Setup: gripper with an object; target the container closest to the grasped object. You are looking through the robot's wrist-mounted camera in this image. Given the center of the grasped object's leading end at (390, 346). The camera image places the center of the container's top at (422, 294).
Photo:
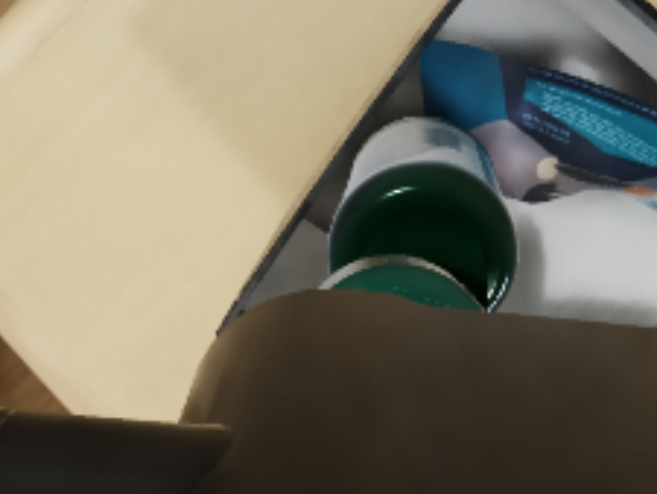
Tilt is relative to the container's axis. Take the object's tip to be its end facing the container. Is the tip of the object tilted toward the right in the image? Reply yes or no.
no
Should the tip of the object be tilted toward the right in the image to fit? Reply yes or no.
yes
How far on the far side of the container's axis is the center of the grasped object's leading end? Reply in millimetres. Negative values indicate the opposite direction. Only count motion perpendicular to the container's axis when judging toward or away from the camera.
4
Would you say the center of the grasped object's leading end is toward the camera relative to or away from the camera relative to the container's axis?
away
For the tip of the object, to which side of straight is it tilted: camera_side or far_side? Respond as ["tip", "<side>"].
["tip", "far_side"]
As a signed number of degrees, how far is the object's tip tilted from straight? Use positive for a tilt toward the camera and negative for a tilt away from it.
-12°
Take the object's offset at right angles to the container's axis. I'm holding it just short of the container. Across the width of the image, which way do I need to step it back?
To the right.
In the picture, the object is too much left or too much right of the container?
Too much left
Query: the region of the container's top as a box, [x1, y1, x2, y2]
[355, 230, 488, 353]
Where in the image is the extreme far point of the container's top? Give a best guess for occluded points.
(418, 354)
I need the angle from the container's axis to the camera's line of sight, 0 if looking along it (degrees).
22
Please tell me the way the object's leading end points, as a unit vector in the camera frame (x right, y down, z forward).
[-0.13, -0.29, 0.95]
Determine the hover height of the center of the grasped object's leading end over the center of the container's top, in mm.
20
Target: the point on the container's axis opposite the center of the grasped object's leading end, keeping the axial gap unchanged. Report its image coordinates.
(422, 329)
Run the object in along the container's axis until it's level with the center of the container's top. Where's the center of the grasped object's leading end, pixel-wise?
(393, 309)
